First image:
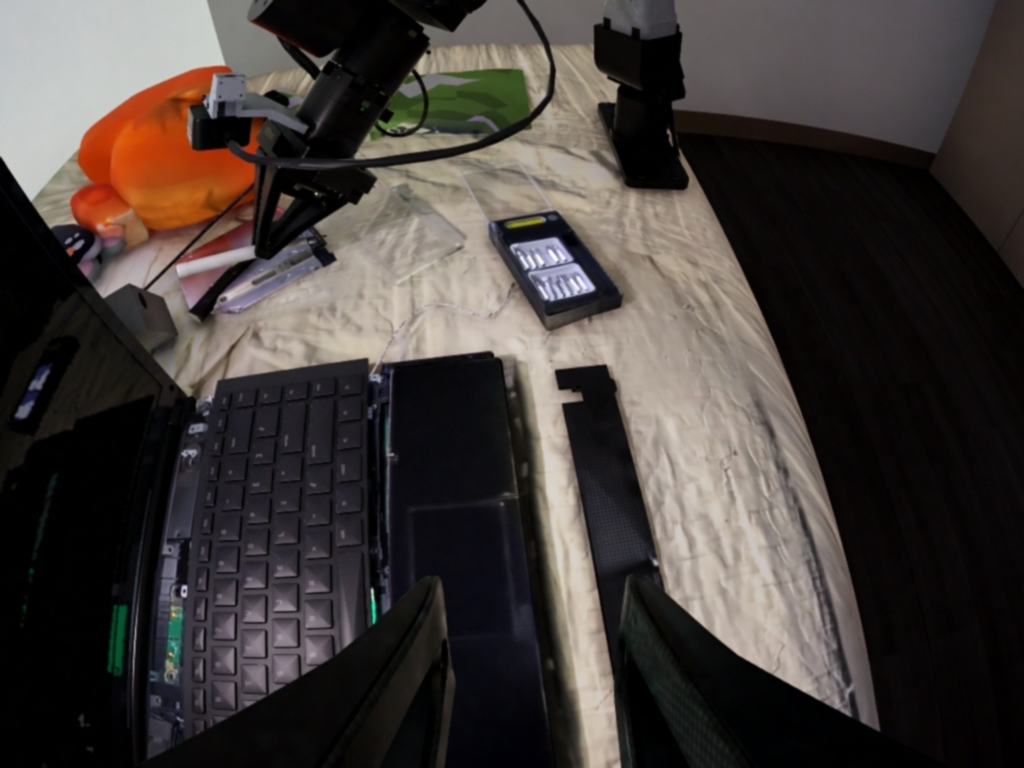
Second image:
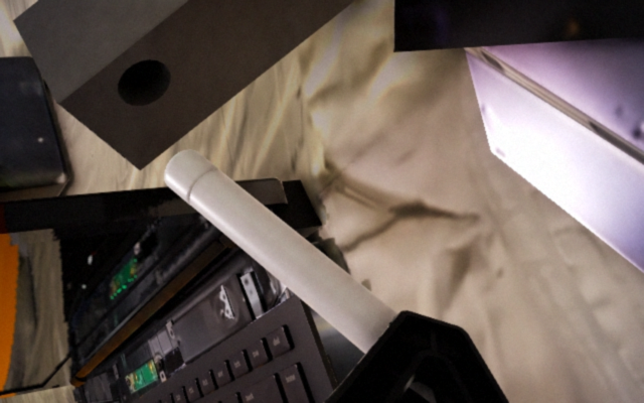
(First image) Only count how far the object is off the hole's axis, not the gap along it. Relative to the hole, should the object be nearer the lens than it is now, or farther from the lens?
Farther

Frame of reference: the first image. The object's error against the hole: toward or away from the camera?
Toward

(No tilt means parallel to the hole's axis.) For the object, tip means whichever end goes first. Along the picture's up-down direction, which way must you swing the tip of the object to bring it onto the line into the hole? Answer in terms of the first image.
Downward

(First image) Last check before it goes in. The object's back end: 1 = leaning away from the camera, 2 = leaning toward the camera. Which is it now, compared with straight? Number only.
1

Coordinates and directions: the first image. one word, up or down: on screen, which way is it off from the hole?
up
